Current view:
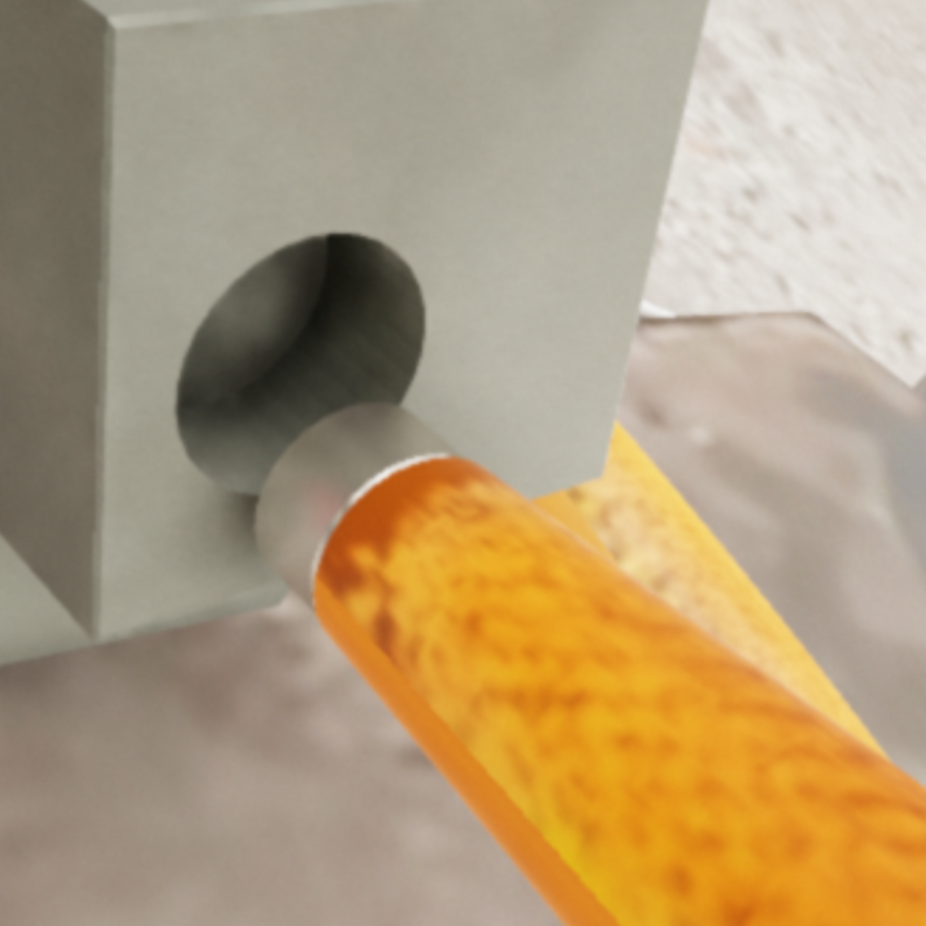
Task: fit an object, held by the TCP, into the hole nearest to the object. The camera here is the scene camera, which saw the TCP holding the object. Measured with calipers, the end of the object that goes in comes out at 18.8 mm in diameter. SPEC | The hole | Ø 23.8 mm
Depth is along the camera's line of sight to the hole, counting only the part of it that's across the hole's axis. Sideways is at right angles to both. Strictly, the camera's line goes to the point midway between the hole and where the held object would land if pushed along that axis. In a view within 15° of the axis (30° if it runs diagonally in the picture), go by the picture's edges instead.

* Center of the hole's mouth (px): [306, 368]
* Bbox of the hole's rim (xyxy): [175, 233, 425, 494]
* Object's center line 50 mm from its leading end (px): [729, 858]
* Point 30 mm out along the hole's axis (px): [536, 568]
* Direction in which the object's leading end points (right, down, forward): [-0.61, -0.55, 0.57]
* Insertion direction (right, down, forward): [-0.64, -0.55, 0.54]
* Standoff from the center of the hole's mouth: 3.2 mm
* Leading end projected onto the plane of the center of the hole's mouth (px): [314, 464]

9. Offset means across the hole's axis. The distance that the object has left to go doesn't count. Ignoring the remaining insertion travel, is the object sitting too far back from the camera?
Yes.

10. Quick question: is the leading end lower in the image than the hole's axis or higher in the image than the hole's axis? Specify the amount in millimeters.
Lower, 5.5 mm

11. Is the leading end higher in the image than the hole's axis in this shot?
No

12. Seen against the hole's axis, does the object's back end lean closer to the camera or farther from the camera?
Closer

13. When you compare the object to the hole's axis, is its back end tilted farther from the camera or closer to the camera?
Closer
